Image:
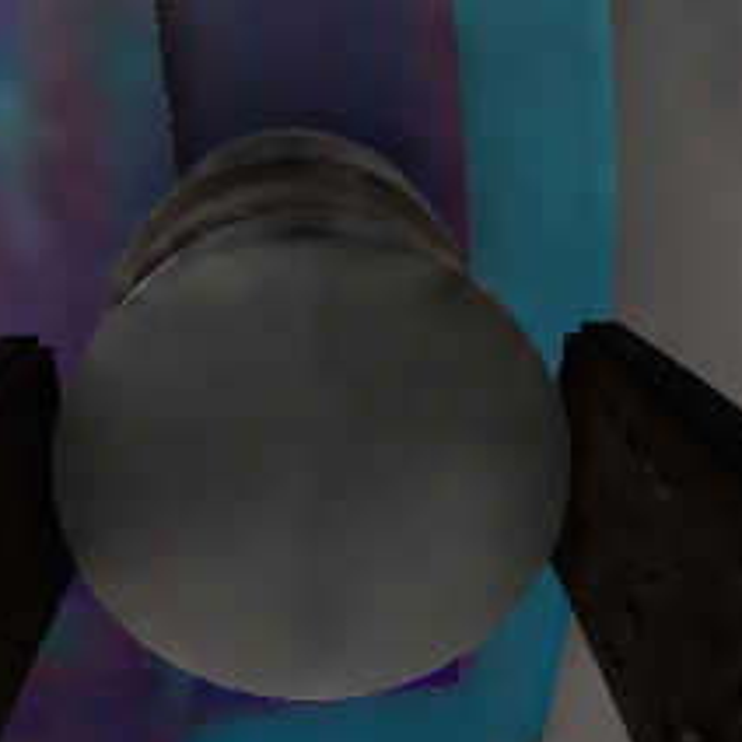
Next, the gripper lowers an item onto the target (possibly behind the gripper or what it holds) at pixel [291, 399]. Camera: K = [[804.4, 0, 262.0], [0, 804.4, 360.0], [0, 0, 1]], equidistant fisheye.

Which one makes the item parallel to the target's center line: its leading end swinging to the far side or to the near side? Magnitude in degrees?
4° to the near side
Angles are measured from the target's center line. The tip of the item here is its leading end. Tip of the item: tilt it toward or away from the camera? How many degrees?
Toward, 4°
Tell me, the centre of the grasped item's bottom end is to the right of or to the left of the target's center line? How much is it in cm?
0.22 cm right
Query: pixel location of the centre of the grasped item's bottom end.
[311, 437]
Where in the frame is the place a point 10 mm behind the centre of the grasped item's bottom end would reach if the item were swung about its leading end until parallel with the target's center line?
[312, 485]
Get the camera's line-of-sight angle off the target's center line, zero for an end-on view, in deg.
25
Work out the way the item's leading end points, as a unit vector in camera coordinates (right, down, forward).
[0.05, -0.31, 0.95]
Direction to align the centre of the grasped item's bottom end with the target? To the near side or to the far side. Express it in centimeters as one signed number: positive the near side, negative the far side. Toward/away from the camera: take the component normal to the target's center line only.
0.22
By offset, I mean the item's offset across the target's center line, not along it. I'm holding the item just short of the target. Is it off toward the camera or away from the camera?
It's off away from the camera.
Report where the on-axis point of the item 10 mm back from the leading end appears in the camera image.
[311, 478]
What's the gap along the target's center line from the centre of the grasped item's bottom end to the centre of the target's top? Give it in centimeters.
0.49 cm
